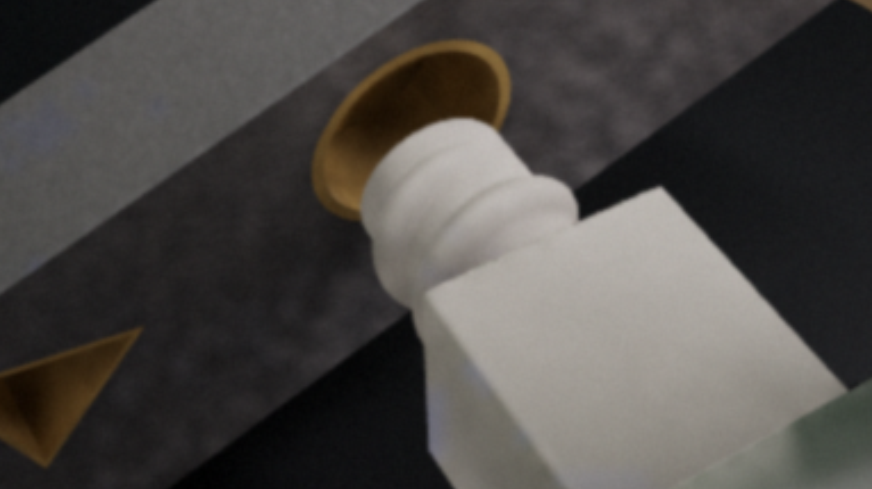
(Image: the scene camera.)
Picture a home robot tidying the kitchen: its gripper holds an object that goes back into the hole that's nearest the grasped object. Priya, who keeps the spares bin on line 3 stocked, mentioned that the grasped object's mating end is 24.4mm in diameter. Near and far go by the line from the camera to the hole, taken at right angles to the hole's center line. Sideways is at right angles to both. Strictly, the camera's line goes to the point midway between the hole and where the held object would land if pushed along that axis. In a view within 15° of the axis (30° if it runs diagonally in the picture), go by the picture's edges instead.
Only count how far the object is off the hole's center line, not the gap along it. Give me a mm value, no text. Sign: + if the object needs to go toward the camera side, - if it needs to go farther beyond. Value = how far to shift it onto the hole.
-3.0
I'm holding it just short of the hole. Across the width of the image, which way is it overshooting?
To the left.
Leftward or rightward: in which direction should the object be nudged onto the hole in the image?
Rightward
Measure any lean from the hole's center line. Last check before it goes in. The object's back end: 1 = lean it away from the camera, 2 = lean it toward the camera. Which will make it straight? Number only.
1
